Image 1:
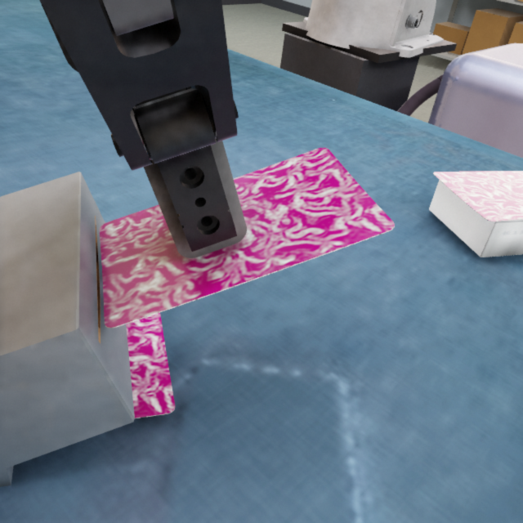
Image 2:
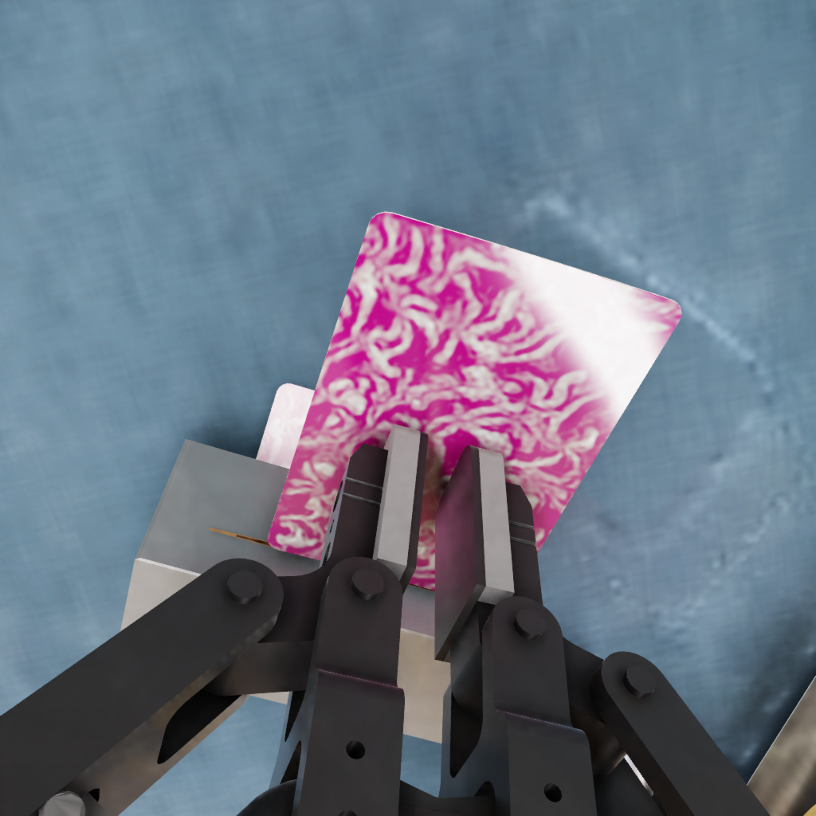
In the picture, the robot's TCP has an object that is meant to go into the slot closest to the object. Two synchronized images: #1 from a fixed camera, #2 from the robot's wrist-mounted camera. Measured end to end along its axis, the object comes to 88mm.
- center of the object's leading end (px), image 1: [102, 271]
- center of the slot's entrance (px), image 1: [97, 270]
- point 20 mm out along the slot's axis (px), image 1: [156, 251]
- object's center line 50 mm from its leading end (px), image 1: [250, 219]
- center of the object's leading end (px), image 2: [386, 577]
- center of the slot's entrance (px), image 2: [358, 566]
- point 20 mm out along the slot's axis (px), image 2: [383, 509]
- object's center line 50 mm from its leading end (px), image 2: [460, 419]
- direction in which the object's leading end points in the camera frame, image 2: [-0.30, 0.73, 0.61]
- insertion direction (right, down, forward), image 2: [-0.31, 0.74, 0.60]
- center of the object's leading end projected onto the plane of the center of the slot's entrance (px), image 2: [382, 584]
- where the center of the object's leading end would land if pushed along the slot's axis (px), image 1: [94, 274]
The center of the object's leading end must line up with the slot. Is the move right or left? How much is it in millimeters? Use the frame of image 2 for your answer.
left, 6.9 mm
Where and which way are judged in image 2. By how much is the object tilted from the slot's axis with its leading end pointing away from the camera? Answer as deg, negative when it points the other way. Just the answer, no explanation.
1
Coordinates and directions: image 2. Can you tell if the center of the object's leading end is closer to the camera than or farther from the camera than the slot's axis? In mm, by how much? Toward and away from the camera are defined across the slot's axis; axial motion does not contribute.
closer, 1.8 mm
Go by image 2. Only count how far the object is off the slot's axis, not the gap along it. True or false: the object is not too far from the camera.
True
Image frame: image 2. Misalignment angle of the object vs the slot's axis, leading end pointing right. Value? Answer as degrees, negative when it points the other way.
0
